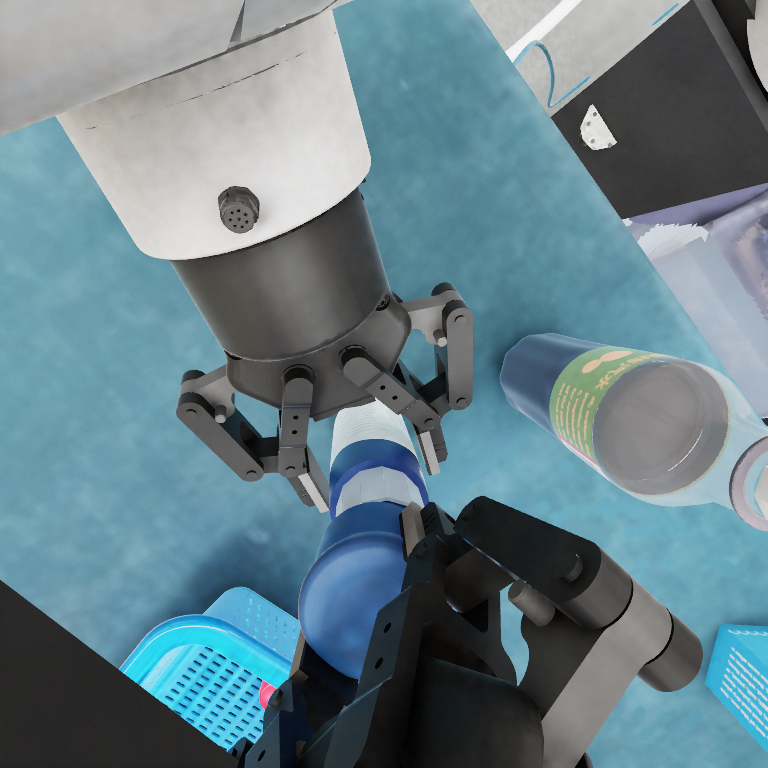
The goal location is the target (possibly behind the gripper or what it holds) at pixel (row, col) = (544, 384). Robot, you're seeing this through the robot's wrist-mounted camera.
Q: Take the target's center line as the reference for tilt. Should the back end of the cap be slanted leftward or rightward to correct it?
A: It should be slanted rightward.
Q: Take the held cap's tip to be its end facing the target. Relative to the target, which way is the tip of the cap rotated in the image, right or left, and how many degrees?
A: Right, 3 degrees
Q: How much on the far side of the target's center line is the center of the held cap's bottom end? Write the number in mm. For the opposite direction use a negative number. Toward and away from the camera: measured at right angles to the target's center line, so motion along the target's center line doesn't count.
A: 3
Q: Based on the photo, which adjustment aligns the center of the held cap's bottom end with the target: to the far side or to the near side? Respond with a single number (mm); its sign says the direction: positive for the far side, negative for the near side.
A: -3
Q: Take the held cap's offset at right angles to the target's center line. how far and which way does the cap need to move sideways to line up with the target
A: 4 mm right
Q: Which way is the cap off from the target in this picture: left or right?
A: left
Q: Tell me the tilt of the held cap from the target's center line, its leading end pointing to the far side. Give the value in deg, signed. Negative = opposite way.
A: 3
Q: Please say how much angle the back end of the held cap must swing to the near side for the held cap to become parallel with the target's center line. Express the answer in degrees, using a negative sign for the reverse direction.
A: -3
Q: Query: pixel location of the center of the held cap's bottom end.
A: [376, 557]
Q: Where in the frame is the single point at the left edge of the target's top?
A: [334, 550]
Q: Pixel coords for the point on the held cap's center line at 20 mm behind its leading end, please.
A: [376, 584]
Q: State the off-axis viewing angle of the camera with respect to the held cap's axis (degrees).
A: 27
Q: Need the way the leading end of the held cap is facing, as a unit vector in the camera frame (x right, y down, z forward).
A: [0.00, -0.14, 0.99]
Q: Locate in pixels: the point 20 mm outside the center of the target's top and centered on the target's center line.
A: [388, 572]
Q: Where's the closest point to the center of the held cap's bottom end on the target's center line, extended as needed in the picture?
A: [385, 548]
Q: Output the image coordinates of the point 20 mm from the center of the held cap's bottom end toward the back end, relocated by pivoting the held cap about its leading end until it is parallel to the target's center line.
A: [379, 587]
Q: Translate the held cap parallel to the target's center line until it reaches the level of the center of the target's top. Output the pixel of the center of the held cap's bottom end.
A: [376, 552]
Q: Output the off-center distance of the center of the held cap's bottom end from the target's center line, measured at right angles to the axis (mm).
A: 5
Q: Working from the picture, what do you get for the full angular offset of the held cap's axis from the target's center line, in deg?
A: 4
